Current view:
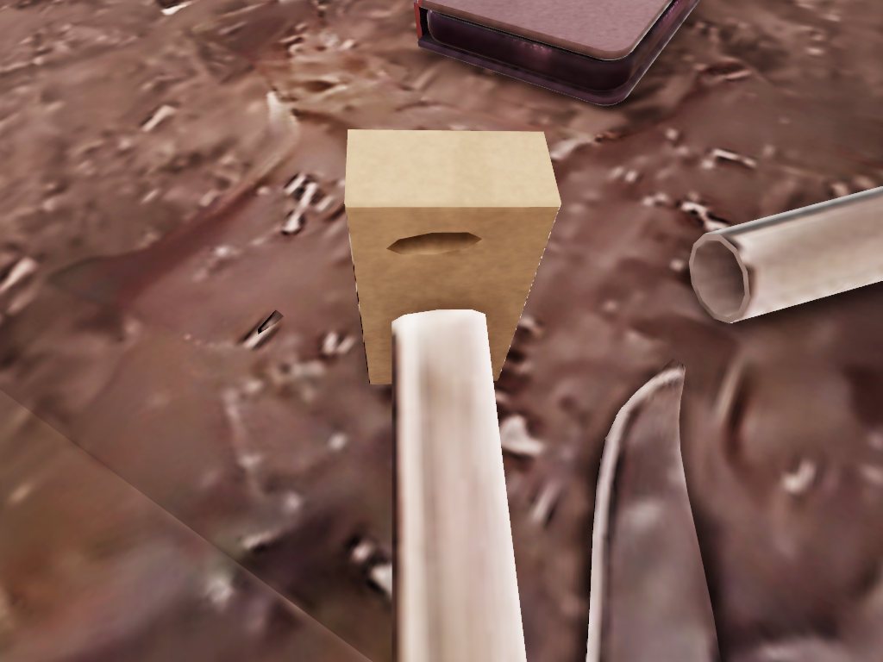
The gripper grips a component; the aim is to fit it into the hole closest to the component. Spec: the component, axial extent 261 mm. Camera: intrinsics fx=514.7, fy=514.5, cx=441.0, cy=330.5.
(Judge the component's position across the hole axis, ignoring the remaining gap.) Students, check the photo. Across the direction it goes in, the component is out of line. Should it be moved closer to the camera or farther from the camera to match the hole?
Closer

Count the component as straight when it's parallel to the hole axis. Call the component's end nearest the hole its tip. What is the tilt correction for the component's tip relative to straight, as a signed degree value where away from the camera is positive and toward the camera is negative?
-2°

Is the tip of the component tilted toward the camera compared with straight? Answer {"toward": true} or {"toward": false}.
{"toward": false}
